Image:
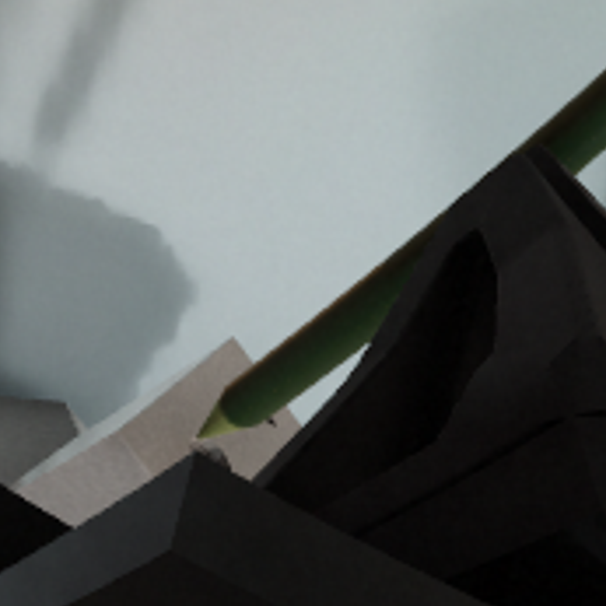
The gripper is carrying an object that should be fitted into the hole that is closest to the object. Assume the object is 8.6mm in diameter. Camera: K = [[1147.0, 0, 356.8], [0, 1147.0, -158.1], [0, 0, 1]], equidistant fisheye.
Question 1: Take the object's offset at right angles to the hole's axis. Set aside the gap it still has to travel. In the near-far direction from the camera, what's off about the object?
It's too near the camera.
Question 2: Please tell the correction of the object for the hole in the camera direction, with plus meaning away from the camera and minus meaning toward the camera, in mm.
+2.5 mm
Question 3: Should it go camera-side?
No.
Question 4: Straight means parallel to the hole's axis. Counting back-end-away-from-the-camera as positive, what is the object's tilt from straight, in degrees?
-7.0 degrees
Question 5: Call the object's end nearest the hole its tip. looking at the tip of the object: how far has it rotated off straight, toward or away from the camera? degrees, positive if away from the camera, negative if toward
+7.0°
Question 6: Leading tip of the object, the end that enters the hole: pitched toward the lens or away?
Away
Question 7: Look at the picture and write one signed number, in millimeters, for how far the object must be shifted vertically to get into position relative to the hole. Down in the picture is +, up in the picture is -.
+4.6 mm
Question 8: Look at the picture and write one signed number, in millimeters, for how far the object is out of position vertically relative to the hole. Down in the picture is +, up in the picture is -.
-4.6 mm
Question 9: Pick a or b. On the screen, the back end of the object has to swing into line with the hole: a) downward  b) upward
a
